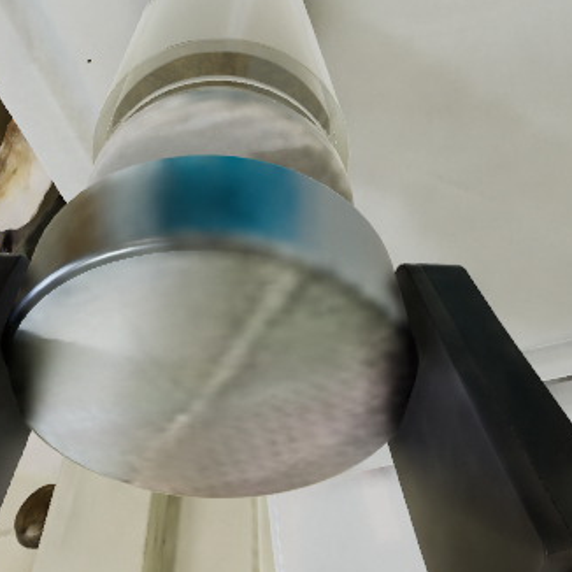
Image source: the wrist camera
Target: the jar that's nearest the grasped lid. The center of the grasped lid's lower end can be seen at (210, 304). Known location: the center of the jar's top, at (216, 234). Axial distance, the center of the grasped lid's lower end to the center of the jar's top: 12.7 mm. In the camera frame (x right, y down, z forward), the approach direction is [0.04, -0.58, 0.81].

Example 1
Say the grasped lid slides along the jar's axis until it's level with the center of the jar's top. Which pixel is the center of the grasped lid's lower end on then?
(213, 243)
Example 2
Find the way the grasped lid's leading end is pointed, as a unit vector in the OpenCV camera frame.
[0.05, -0.63, 0.77]
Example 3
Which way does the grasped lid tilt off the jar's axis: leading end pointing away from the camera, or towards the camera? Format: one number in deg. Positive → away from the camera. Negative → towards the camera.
-4
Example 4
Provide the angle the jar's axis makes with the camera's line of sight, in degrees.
36 degrees
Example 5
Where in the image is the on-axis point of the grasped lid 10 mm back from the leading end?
(207, 368)
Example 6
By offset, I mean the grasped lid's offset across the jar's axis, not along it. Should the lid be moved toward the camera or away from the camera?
toward the camera
